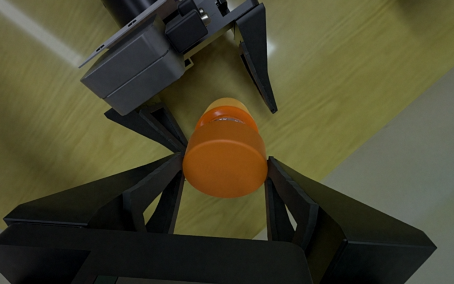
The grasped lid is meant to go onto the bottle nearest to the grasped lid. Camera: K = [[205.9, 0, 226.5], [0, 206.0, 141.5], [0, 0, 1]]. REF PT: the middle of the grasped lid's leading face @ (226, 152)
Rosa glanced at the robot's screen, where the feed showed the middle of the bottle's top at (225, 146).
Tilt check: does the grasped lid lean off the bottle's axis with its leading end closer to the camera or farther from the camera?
Closer
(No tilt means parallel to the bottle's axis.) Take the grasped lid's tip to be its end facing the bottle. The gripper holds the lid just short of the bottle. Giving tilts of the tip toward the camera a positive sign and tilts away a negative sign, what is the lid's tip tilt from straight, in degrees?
+23°
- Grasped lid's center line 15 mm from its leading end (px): (224, 169)
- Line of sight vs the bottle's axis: 18°
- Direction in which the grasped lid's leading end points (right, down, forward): [0.06, -0.64, 0.77]
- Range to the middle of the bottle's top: 14.4 cm
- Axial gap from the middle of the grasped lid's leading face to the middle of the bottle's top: 10 mm
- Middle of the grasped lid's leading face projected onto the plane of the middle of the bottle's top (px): (226, 147)
